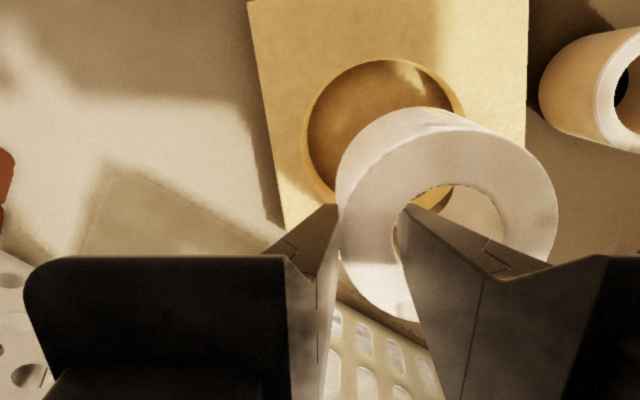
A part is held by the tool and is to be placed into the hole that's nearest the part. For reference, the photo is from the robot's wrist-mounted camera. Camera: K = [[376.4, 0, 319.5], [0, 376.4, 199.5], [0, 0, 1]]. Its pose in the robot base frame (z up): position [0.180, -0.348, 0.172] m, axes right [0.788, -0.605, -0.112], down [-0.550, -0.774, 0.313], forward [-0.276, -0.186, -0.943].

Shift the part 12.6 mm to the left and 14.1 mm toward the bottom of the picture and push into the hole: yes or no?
No. That move goes the wrong way. Swing the part's rear end 5.3° to the left and 2.6° toward the top of the picture, pivoting on its leading end. Move the part 12.6 mm to the left and 14.1 mm toward the top of the picture. Then guide it straight in.
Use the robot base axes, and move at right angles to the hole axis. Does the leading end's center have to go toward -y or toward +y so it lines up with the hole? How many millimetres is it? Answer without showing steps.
18.8 mm +y
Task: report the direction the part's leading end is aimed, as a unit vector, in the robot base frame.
[-0.05, 0.09, -0.99]
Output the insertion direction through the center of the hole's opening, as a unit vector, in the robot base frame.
[0.00, 0.00, -1.00]
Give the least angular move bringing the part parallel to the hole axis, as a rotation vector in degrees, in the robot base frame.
[-5, -3, 0]
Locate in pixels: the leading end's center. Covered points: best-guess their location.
(414, 187)
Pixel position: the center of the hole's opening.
(382, 146)
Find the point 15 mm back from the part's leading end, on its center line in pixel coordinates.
(423, 201)
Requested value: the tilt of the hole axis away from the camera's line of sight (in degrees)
10.6
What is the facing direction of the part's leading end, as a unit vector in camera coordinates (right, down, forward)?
[0.02, -0.36, 0.93]
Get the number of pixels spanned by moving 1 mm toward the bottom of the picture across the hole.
2.6
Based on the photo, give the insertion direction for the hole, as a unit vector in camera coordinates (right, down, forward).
[0.11, -0.31, 0.94]
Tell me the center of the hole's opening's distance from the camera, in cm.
15.0 cm
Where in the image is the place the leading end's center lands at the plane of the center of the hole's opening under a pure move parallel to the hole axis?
(412, 182)
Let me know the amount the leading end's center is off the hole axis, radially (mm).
18.8
